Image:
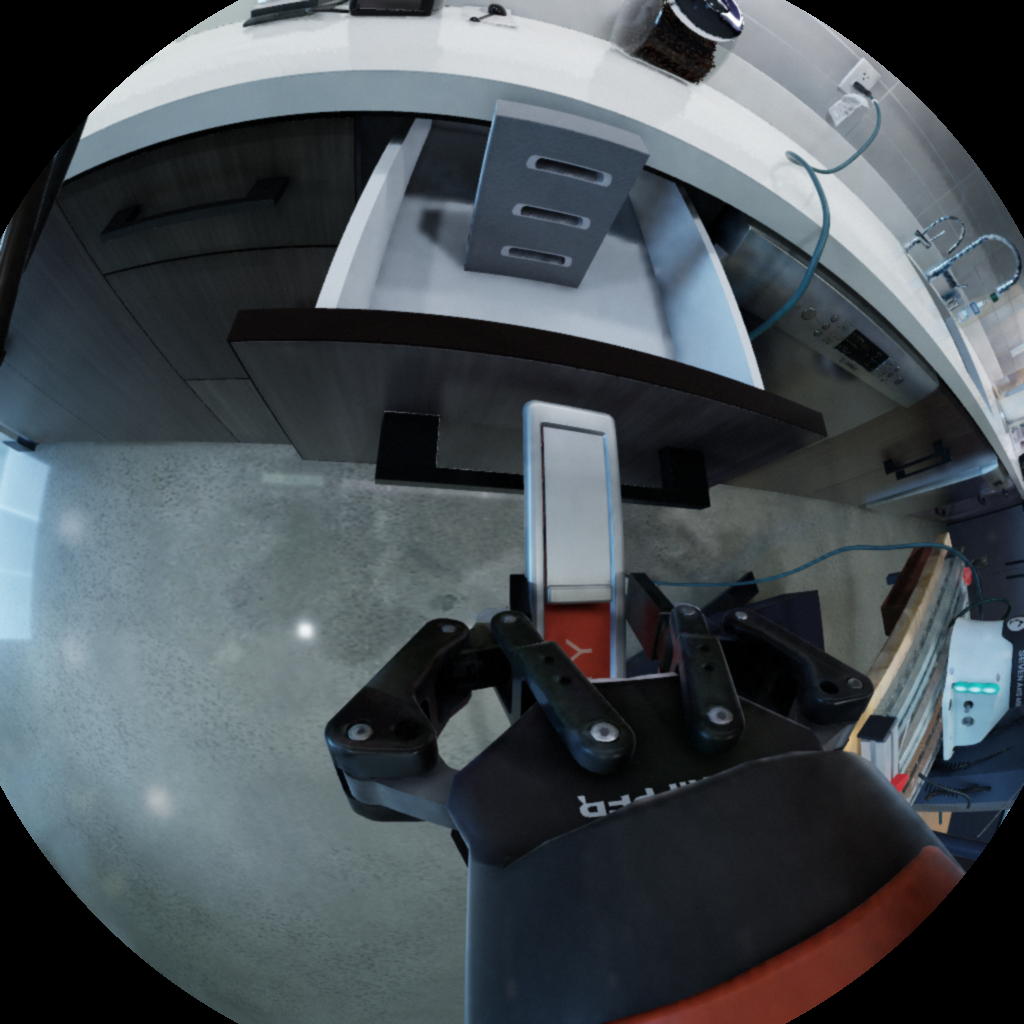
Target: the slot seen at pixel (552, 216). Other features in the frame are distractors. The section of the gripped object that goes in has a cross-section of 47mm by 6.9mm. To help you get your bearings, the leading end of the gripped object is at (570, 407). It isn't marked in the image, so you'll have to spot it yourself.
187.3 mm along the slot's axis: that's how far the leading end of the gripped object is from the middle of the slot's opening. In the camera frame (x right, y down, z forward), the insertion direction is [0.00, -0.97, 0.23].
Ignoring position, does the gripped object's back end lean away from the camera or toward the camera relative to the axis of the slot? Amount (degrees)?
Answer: away, 2°
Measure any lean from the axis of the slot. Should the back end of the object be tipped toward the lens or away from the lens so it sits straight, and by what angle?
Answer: Toward the lens, 2°
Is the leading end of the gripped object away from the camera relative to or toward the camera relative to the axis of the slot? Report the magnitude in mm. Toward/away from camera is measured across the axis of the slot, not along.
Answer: toward, 23.9 mm
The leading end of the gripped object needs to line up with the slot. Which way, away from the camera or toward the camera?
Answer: away
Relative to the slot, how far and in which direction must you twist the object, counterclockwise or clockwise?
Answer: Twist it 7° counterclockwise.
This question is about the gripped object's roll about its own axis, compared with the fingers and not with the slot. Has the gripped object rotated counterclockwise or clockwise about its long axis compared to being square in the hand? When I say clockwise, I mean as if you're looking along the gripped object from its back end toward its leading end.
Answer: clockwise
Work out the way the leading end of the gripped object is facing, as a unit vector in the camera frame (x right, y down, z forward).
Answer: [0.00, -0.98, 0.20]
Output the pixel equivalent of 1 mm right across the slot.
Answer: 1.3
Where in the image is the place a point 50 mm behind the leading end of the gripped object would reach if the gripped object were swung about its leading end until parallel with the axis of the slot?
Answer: (575, 511)
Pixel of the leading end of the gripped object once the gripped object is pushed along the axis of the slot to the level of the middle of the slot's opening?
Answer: (549, 191)
